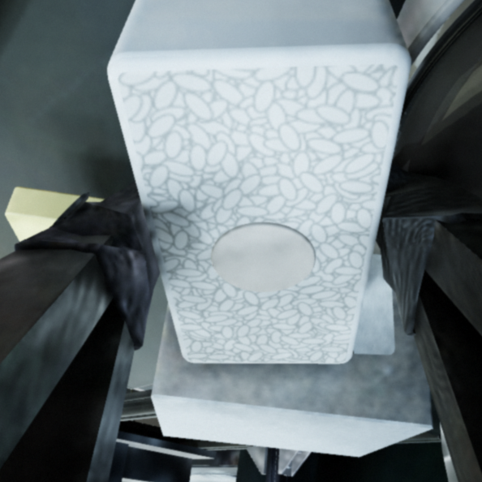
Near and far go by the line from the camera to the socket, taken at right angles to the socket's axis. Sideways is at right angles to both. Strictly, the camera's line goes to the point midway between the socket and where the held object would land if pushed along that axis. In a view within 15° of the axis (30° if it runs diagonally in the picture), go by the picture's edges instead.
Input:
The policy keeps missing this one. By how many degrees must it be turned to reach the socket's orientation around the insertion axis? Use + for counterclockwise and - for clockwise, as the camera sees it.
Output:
-3.3°
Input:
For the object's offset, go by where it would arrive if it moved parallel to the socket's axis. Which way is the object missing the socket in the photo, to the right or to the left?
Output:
It's missing it to the left.
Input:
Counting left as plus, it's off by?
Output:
7.7 mm
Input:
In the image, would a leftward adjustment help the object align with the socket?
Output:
No
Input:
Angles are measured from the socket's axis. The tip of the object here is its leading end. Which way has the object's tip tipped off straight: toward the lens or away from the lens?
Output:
Toward the lens, by 9.0°.
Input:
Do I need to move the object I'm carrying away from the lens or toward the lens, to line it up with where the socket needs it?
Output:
I need to move it away from the lens.
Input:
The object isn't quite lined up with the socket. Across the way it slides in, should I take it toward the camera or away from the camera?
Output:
away
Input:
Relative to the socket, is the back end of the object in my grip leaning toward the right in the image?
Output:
No
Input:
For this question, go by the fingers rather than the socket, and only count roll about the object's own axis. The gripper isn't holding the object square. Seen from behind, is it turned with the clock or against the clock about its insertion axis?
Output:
It's turned with the clock.
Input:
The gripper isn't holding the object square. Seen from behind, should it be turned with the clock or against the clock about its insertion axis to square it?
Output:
It should be turned against the clock.
